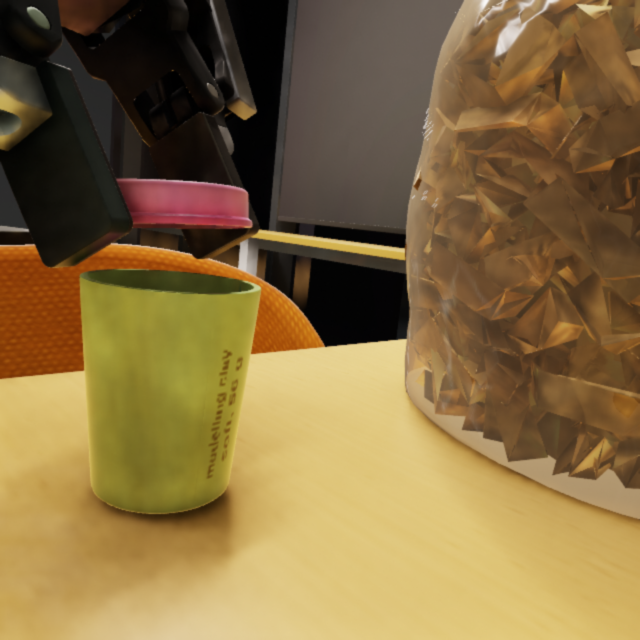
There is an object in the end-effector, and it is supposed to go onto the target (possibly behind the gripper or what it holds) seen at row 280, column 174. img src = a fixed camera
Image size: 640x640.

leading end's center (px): [156, 226]
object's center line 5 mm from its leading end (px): [156, 206]
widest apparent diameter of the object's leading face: 200 px
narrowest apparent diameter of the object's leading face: 5 px
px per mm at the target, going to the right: 4.0
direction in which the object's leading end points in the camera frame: [-0.01, 0.99, 0.13]
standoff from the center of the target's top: 13 mm
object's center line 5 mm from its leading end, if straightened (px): [157, 206]
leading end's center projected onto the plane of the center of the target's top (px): [154, 276]
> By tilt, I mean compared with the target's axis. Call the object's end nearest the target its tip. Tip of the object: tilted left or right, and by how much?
Right by 5°
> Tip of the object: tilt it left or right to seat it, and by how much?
Left by 5°
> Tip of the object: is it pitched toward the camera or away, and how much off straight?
Toward, 3°
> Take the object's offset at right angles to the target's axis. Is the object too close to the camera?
No.
